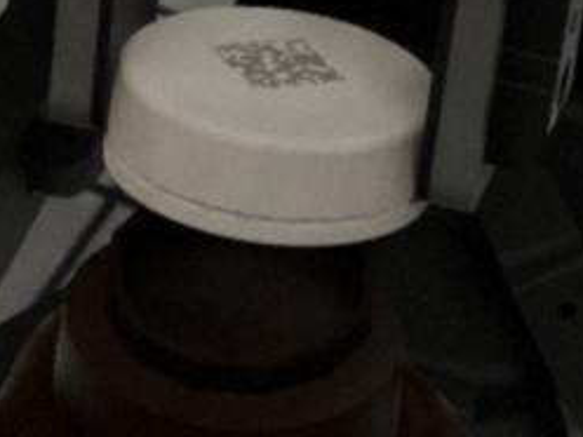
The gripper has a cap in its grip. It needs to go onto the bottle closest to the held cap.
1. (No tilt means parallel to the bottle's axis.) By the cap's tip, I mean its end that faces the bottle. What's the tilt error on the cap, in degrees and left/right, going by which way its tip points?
4° left

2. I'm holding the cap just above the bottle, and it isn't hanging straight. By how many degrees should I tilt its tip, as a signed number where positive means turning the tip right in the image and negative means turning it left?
4°

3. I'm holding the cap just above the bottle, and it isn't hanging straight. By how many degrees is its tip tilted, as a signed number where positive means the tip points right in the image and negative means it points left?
-4°

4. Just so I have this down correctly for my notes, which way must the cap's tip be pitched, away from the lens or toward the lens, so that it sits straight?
Away

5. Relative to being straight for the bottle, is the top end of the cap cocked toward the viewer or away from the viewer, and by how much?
Away from the viewer, 17°

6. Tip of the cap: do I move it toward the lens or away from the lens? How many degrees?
Away from the lens, 17°

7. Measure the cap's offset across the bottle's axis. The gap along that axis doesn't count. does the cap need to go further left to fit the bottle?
yes

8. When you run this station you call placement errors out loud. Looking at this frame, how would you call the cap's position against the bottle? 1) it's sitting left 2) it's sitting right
2

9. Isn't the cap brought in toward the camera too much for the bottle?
Yes
